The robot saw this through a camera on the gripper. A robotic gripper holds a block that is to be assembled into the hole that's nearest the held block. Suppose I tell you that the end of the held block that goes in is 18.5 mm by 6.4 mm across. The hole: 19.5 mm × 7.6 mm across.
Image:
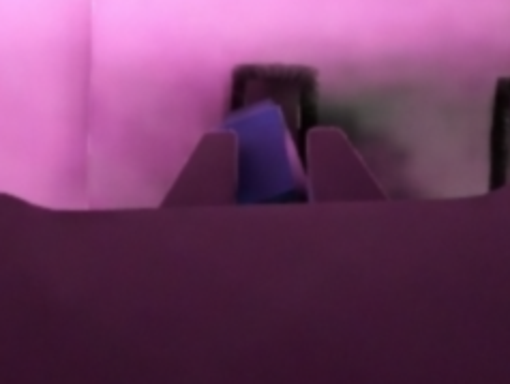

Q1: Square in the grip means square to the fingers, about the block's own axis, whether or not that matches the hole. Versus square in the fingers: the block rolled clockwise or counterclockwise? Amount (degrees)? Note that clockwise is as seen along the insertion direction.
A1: 18.8° counterclockwise
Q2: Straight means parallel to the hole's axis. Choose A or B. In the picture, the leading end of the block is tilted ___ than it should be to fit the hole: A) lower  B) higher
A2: B
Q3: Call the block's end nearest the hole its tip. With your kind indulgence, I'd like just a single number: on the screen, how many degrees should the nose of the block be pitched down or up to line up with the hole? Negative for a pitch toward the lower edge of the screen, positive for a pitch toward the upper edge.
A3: -5.5°
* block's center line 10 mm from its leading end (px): (272, 191)
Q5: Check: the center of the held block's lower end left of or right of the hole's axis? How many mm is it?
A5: 0.3 mm right
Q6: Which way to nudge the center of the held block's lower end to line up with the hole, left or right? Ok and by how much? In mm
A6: 0.3 mm left
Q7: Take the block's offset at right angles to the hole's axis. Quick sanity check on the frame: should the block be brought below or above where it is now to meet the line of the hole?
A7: Above
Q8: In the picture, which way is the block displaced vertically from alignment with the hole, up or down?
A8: Down
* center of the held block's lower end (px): (272, 167)
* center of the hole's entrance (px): (270, 151)
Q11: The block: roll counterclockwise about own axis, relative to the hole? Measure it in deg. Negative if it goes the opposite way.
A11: 22.6
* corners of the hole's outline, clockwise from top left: (245, 79), (301, 81), (295, 222), (239, 220)
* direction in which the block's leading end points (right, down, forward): [-0.04, -0.20, 0.98]
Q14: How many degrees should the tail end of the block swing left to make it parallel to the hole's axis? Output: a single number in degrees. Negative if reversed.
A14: 0.8
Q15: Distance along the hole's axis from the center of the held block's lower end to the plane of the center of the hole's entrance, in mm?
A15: Can't tell exactly when looking along the axis: roughly 0 to 18 mm. A side view would settle it.
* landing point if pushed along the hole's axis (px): (272, 164)
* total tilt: 5.6°
